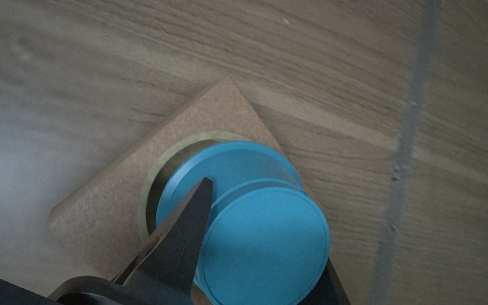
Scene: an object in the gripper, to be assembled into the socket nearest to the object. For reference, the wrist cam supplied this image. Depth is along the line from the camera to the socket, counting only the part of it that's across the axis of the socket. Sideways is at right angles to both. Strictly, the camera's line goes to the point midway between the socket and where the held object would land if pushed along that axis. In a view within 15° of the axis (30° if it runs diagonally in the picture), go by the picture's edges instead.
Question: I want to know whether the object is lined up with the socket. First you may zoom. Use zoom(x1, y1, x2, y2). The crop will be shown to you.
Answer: zoom(60, 15, 350, 305)
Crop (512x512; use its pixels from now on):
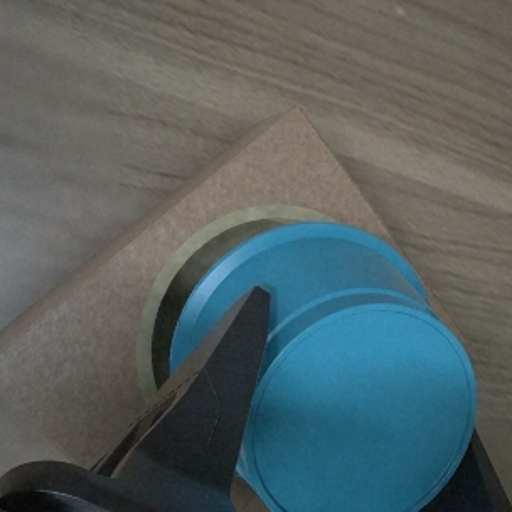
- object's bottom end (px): [308, 355]
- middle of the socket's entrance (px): [278, 342]
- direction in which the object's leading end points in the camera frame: [-0.33, -0.19, 0.92]
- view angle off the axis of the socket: 23°
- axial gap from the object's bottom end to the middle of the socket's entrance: 26.3 mm
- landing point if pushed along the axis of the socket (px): [275, 339]
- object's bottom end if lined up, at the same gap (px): [312, 358]
